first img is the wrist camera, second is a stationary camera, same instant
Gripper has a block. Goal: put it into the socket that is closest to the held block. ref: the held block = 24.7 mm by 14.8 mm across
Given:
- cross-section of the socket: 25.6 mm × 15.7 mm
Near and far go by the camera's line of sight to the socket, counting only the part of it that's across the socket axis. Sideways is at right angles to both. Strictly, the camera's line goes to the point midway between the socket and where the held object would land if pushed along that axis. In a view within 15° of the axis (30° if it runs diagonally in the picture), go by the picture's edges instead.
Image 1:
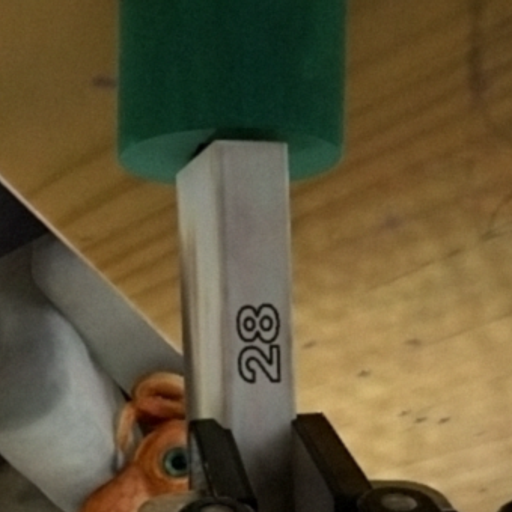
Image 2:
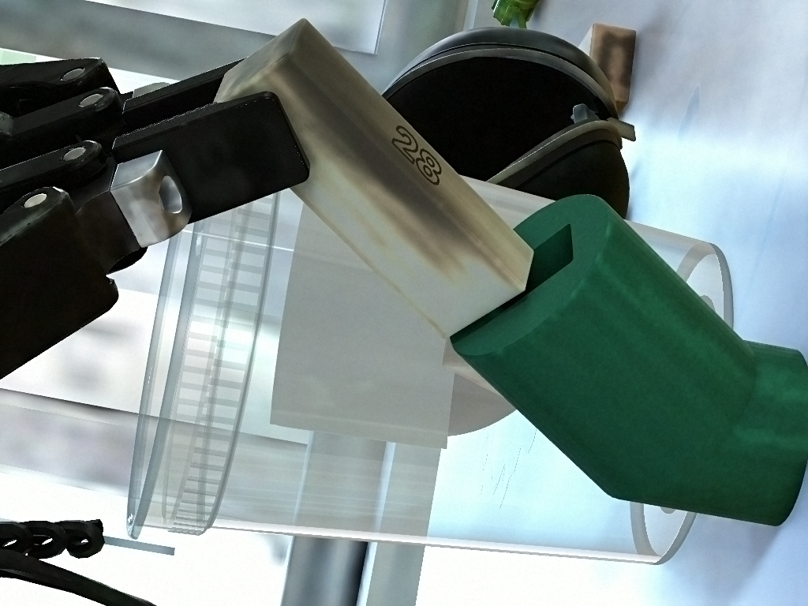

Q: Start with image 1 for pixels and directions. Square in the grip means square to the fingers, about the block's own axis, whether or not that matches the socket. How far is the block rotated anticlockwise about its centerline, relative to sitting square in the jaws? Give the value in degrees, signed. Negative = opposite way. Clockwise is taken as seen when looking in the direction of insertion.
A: -12
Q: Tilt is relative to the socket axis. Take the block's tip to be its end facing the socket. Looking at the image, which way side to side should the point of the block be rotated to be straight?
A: Right
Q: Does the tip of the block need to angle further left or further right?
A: Further right
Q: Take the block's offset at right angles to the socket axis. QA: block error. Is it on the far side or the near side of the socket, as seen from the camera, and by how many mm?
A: Near side, 9.6 mm
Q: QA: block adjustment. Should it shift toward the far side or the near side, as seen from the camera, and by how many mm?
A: Far side, 9.6 mm
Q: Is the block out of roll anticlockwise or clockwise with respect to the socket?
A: Clockwise
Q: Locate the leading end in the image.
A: [228, 158]
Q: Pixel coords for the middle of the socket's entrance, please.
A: [228, 161]
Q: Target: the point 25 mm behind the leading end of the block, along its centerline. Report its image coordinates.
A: [233, 285]
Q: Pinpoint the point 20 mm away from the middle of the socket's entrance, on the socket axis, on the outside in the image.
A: [226, 258]
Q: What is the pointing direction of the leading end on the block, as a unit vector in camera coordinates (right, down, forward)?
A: [-0.04, -1.00, -0.04]
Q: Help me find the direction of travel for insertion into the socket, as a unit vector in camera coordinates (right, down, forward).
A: [0.01, -1.00, -0.04]
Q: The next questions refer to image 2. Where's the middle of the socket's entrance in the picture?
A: [527, 273]
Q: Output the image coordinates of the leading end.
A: [489, 296]
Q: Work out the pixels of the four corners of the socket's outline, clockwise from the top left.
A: [482, 287], [570, 222], [573, 260], [484, 325]
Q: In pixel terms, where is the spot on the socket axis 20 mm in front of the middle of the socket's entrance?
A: [467, 215]
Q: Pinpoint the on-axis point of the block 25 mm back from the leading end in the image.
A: [414, 221]
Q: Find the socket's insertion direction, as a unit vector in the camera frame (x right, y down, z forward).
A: [0.67, 0.63, 0.40]
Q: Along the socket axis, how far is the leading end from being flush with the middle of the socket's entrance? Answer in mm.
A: 1.8 mm
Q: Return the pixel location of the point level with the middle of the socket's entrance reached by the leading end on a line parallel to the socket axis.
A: [495, 301]
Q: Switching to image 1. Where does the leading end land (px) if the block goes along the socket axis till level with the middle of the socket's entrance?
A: [228, 148]
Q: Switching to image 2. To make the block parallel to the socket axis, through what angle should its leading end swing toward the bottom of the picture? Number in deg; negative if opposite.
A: -1
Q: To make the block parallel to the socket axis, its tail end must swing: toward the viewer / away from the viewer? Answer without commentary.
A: Toward
